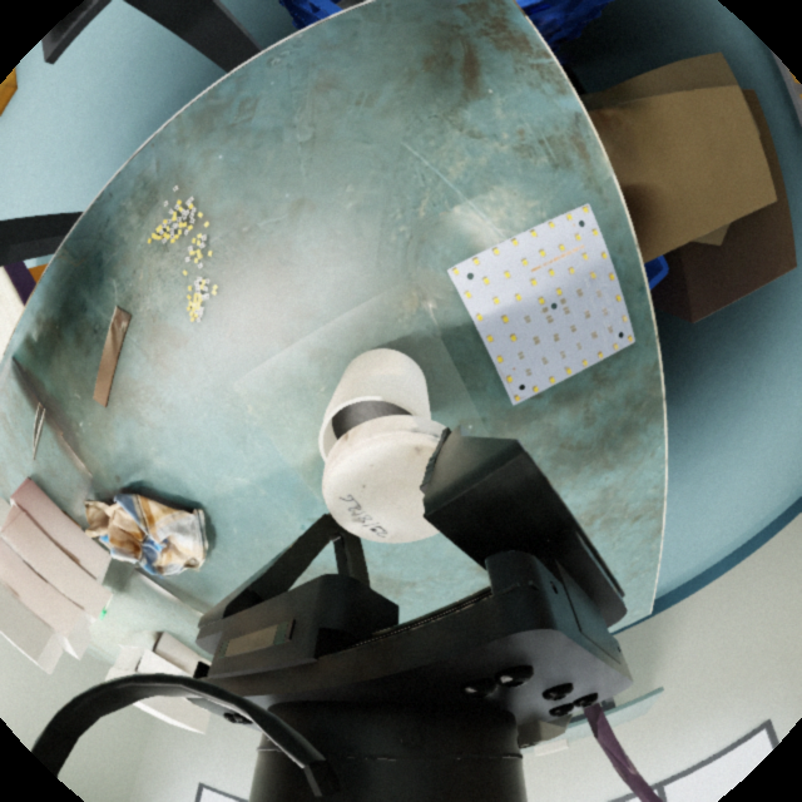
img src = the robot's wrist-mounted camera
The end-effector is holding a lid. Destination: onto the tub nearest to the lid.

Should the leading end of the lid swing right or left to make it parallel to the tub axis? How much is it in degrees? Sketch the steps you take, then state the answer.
Leading end at [397, 474]
10 mm back along its center line: [399, 490]
If it were straight, that would be at [396, 489]
The difference has a component of 2.6 px right
At about 2.44 px/mm, that's 2.6 / 2.44 = 1.1 mm
Its tail end leans asin(1.1 / 10) = 6° that way, so its leading end points left
Answer: Right, 6°
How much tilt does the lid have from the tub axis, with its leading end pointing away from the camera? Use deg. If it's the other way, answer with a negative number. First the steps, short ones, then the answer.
If it were straight, the lid would be seen about 38° from end-on
It's seen about 43° from end-on
Its tail end leans 43 - 38 = 5° away from the camera, so its leading end points towards the camera
Answer: -5
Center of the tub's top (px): [374, 447]
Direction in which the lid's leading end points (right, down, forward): [-0.08, -0.51, 0.85]
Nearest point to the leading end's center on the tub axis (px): [372, 467]
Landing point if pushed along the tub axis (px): [398, 454]
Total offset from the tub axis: 11.5 mm
